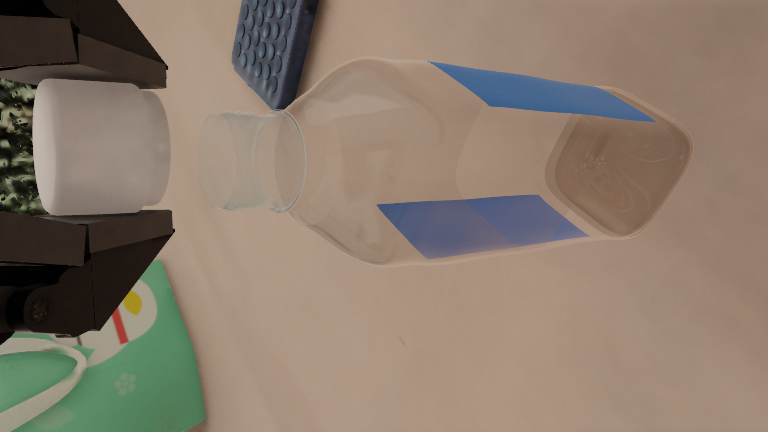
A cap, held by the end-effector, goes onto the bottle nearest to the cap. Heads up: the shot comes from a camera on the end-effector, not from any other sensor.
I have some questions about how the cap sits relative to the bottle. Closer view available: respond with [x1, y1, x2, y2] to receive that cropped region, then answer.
[30, 30, 330, 330]
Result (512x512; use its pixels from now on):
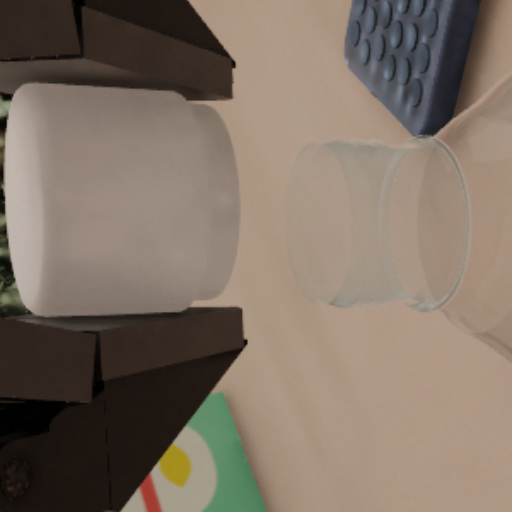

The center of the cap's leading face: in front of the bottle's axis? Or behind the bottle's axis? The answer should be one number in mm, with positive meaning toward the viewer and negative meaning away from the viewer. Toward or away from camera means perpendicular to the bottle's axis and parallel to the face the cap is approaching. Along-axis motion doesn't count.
-7

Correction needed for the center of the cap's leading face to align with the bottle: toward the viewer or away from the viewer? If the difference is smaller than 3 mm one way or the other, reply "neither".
Toward

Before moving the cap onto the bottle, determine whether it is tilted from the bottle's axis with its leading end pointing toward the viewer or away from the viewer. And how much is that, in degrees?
1° toward

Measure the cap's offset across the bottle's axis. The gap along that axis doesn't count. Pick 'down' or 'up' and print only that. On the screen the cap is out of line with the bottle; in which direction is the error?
up

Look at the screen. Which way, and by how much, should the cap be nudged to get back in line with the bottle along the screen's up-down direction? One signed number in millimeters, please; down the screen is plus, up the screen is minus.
+3 mm
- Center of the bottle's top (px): (329, 224)
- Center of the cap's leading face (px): (208, 202)
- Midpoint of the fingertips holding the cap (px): (154, 206)
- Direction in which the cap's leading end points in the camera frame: [0.78, -0.06, 0.62]
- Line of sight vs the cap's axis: 73°
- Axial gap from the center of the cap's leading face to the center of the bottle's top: 16 mm
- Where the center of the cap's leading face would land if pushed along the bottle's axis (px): (311, 204)
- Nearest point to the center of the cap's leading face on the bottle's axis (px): (223, 224)
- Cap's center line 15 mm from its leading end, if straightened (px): (99, 201)
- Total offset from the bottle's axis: 7 mm
